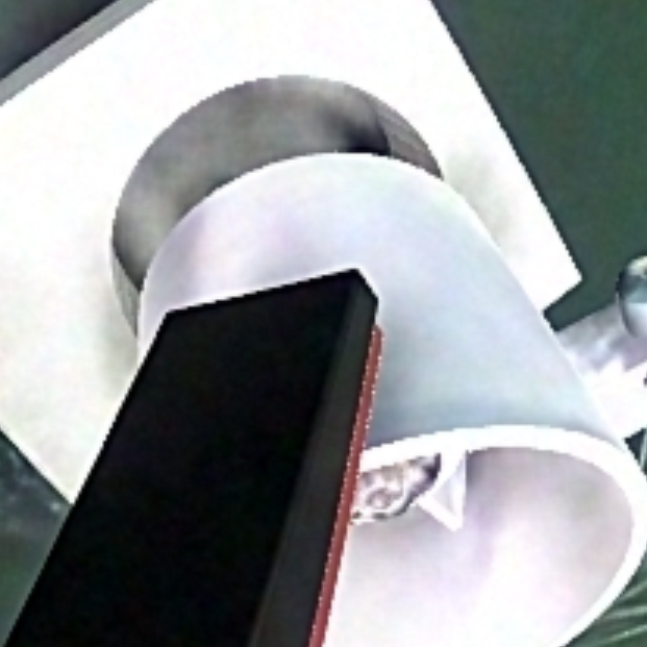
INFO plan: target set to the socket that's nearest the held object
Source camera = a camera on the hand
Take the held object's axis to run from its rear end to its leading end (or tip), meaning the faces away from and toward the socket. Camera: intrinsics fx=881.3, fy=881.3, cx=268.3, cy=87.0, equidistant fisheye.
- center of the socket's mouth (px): (288, 249)
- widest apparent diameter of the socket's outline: 349 px
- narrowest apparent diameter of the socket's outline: 319 px
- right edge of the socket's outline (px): (451, 236)
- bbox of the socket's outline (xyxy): [110, 75, 451, 404]
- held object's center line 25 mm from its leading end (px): (356, 424)
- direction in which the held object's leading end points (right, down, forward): [-0.14, -0.39, 0.91]
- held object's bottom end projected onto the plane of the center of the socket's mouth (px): (304, 286)
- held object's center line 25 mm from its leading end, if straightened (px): (371, 385)
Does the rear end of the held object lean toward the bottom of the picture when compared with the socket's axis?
yes
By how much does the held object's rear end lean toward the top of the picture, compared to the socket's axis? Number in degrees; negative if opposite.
-14
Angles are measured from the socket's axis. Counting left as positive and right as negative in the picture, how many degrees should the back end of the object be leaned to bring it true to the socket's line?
-3°
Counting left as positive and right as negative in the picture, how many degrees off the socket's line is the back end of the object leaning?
3°
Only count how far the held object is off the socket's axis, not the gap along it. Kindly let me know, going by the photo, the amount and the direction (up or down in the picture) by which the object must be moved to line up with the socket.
Up, 6.7 mm
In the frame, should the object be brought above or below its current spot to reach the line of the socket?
Above
